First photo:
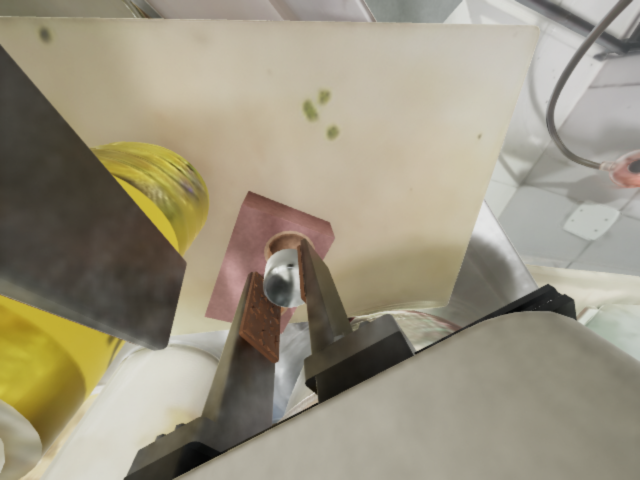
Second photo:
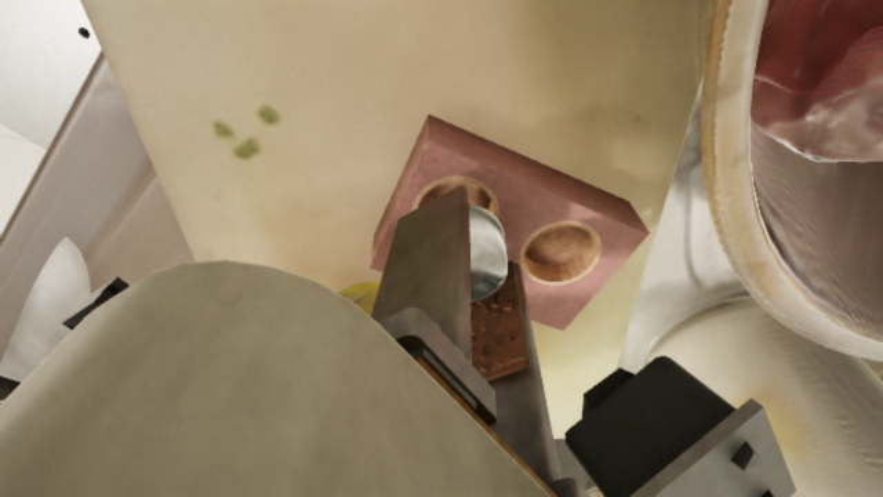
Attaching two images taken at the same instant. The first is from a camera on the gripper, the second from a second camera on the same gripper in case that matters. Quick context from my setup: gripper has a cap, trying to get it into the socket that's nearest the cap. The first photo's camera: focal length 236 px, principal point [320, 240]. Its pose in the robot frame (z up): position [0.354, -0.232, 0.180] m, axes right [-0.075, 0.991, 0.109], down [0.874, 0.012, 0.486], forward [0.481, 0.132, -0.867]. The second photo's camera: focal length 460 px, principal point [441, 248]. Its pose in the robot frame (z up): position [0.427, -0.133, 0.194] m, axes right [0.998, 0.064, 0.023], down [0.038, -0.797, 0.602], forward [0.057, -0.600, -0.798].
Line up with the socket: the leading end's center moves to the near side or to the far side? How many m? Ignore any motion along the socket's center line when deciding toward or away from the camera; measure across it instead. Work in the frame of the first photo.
Near side, 0.0022 m
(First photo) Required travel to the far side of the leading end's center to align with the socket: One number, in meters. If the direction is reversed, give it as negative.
-0.0022
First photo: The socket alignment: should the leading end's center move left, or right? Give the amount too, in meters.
Right, 0.0002 m
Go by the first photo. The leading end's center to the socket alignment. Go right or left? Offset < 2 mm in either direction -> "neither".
neither
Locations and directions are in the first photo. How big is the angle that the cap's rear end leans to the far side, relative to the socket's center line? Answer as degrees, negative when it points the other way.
-4
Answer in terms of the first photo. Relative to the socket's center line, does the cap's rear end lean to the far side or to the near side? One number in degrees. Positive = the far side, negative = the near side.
-4
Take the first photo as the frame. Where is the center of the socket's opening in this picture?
[290, 253]
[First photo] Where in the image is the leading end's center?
[289, 269]
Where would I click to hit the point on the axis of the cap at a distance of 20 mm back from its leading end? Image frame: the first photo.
[289, 289]
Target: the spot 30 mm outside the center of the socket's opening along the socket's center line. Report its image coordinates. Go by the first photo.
[289, 281]
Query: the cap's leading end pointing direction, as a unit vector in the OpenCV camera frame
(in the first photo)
[-0.12, -0.43, 0.89]
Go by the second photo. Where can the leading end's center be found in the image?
[463, 238]
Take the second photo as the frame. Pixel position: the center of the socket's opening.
[455, 215]
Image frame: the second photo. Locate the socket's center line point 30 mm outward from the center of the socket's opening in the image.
[459, 262]
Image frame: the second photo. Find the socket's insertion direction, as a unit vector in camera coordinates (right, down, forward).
[-0.02, -0.60, 0.80]
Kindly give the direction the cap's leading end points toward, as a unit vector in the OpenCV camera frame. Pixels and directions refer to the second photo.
[0.04, -0.59, 0.81]
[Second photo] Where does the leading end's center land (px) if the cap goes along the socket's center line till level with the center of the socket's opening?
[460, 215]
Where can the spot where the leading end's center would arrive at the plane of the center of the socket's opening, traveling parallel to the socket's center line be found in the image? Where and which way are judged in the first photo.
[289, 256]
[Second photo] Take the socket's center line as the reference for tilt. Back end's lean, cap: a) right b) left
b
